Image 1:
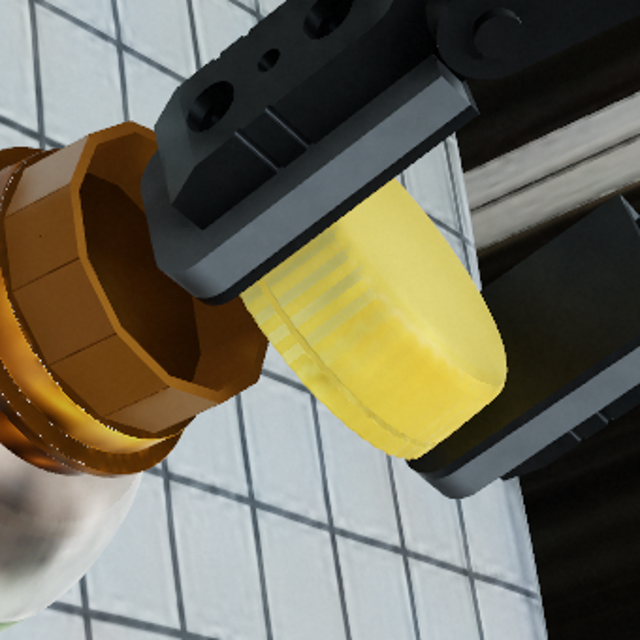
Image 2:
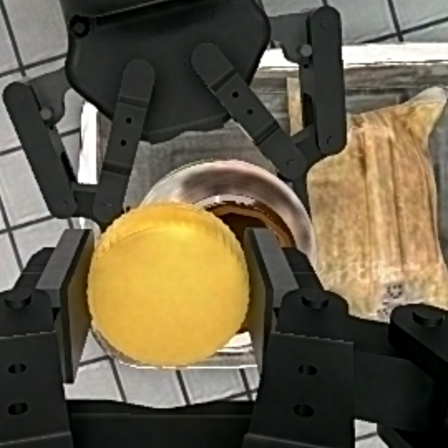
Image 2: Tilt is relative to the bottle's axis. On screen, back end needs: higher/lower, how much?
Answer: Higher, 18°

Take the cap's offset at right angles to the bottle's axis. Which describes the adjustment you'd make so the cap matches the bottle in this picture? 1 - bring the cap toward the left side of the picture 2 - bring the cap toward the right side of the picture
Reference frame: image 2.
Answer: 2

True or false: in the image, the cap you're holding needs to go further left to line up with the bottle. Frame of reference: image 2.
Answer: False

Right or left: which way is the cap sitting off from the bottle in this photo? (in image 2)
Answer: left
